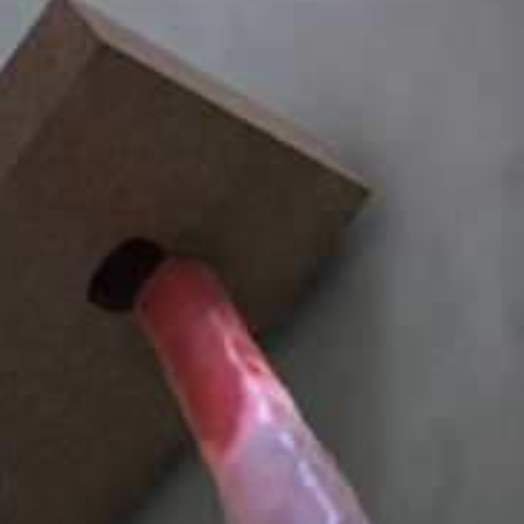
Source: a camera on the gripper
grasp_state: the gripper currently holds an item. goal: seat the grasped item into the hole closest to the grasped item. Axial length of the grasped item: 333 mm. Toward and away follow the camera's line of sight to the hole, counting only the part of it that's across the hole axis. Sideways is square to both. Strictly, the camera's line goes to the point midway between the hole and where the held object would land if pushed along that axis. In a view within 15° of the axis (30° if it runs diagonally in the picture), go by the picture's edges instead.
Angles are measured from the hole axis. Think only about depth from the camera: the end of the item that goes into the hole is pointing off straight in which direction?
Away from the camera
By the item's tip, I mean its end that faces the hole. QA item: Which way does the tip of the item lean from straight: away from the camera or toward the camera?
The tip leans 12° away from the camera.
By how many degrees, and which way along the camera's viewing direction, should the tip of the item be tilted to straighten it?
12° toward the camera
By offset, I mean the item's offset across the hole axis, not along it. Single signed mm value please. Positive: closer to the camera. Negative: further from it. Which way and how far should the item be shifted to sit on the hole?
9
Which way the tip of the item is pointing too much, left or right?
It points too much to the right.
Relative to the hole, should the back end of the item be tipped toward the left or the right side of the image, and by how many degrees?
Toward the right side, 4 degrees
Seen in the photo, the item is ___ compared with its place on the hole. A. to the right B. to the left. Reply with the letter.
A
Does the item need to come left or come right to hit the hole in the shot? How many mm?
Left, 7 mm
